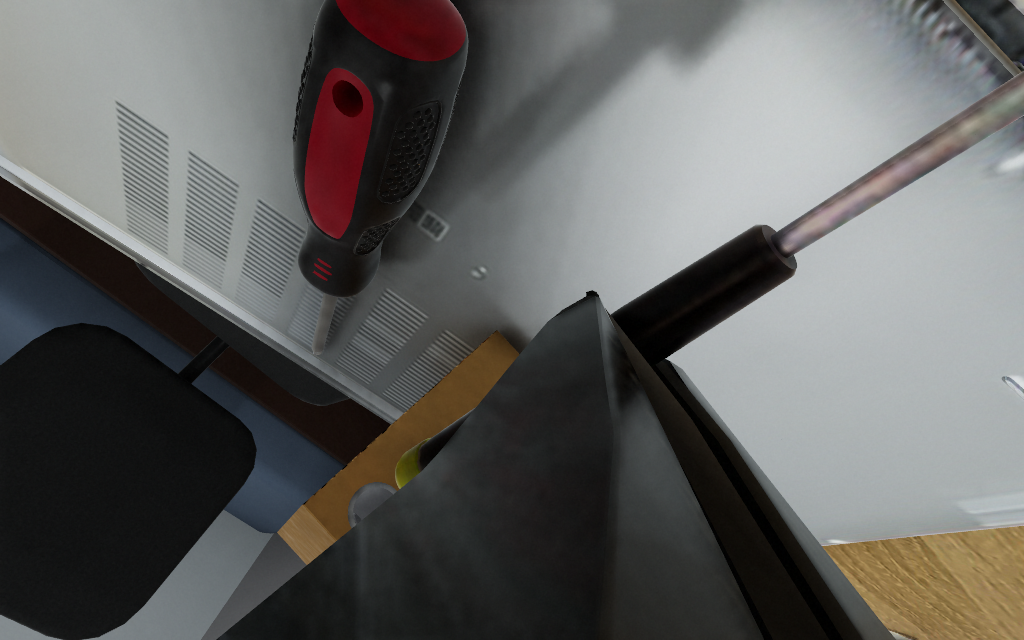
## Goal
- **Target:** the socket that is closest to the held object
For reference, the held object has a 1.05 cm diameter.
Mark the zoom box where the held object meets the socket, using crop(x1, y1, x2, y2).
crop(320, 440, 440, 560)
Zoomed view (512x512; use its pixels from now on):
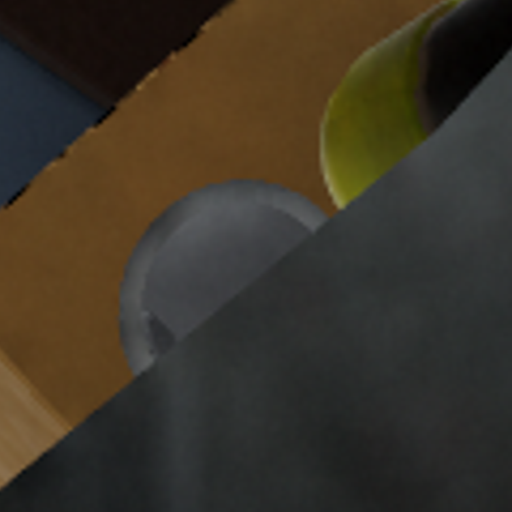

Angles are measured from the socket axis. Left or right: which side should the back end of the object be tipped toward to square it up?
Left

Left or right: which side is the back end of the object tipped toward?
Right

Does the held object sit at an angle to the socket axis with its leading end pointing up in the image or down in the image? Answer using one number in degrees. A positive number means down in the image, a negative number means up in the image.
5

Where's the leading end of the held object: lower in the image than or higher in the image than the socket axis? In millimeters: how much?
Higher, 2.7 mm

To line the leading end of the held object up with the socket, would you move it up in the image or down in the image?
Down
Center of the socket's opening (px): (241, 303)
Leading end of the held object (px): (400, 156)
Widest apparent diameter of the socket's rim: 209 px
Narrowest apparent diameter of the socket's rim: 193 px
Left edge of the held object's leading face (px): (309, 141)
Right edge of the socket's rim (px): (337, 312)
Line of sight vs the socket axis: 17°
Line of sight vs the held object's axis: 31°
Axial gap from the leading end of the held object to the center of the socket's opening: 27.2 mm
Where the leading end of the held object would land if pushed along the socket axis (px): (251, 256)
